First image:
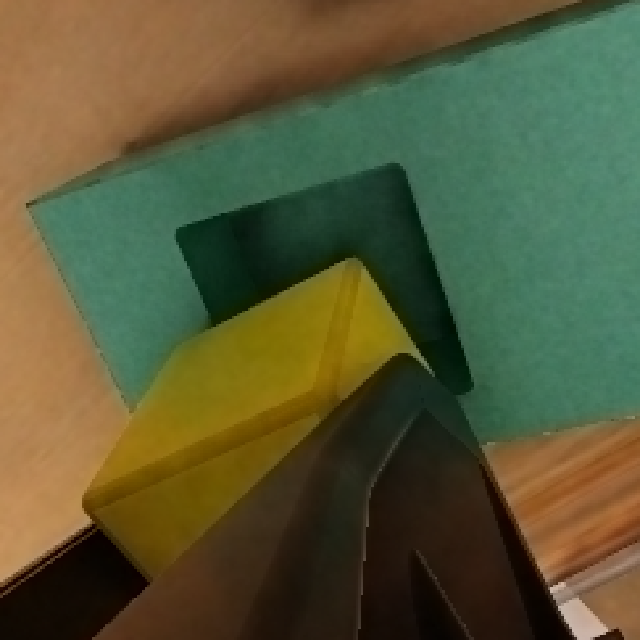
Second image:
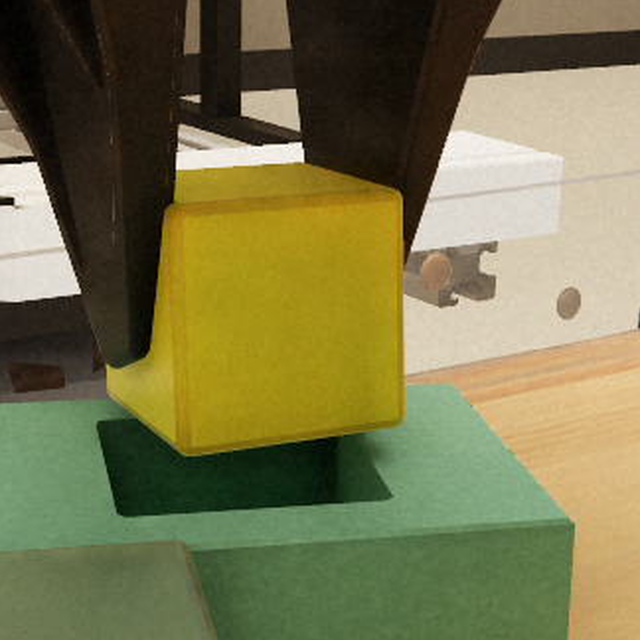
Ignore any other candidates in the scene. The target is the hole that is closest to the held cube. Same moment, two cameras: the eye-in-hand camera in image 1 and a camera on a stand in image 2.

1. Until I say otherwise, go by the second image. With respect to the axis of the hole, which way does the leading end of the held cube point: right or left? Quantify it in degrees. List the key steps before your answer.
Leading end at (252, 413)
20 mm back along its center line: (247, 254)
If it were straight, that would be at (253, 257)
The difference has a component of 6.2 px left
At about 8.32 px/mm, that's 6.2 / 8.32 = 0.7 mm
Its back end leans asin(0.7 / 20) = 2° that way, so its leading end points right
So: Right, 2°
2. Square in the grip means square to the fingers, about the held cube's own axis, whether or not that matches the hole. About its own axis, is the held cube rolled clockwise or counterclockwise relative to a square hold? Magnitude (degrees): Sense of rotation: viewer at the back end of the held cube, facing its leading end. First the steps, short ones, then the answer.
Across its leading end, its midline runs from (140, 428) to (357, 399)
Square in the fingers, that would run from (142, 430) to (355, 398)
So it's rolled about 3° clockwise
So: Clockwise, 3°
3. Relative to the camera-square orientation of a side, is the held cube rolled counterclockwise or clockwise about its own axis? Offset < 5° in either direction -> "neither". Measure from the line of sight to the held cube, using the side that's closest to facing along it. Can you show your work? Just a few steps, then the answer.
Across its leading end, its midline runs from (140, 428) to (357, 399)
Square to the camera, that would run from (135, 417) to (367, 409)
So it's rolled about 20° counterclockwise
So: Counterclockwise
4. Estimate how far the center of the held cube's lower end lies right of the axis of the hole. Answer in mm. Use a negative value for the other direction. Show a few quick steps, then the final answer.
Leading end at (252, 413), hole at (237, 458)
Gap along the axis ≈ 2.0 mm
Pushed straight in, it lands at (252, 429)
Its miss has a component of 14.6 px right
Scale that way ≈ 8.29 px/mm
Offset = 14.6 / 8.29 = 1.8 mm
So: 1.8
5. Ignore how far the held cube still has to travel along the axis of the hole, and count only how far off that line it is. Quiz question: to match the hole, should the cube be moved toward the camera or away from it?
Toward it
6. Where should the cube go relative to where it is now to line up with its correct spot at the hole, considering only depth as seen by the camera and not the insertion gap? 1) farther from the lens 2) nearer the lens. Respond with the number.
2
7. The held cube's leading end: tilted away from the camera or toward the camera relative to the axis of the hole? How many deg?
Toward, 4°
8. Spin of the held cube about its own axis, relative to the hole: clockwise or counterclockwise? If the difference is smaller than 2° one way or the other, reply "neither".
Counterclockwise
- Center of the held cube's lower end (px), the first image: (323, 388)
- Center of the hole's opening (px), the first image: (325, 311)
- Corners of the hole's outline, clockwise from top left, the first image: (171, 229), (401, 159), (476, 391), (262, 436)
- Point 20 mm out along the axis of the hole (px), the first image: (289, 394)
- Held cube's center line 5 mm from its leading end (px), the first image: (318, 411)
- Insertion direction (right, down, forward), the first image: [0.15, -0.36, 0.92]
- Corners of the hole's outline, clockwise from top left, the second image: (94, 420), (336, 408), (395, 500), (117, 517)
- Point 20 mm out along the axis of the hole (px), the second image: (238, 295)
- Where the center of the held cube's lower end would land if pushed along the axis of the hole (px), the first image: (326, 380)
